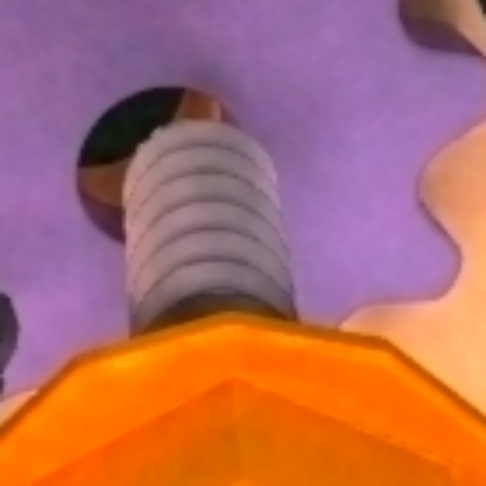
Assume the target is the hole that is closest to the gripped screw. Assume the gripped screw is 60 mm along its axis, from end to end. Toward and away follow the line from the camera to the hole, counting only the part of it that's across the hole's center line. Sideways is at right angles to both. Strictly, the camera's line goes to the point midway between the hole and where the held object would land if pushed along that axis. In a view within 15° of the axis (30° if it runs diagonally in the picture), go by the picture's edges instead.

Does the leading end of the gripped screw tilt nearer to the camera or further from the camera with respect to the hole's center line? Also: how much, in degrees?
0°

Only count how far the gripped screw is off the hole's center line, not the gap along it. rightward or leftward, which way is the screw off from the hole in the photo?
rightward

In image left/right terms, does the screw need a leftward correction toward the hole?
Yes

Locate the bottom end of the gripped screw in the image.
(200, 179)

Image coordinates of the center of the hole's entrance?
(162, 169)

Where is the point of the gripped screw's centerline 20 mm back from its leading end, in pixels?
(214, 320)

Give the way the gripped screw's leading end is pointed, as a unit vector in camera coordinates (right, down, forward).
[0.03, -0.54, 0.84]

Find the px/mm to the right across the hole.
13.1

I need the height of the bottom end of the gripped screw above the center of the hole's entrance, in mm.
4.4

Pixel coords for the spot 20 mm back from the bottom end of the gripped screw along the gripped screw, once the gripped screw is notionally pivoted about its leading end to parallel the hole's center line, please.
(269, 290)

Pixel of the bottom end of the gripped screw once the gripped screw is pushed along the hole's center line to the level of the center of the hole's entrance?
(186, 158)

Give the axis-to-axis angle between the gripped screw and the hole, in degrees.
12
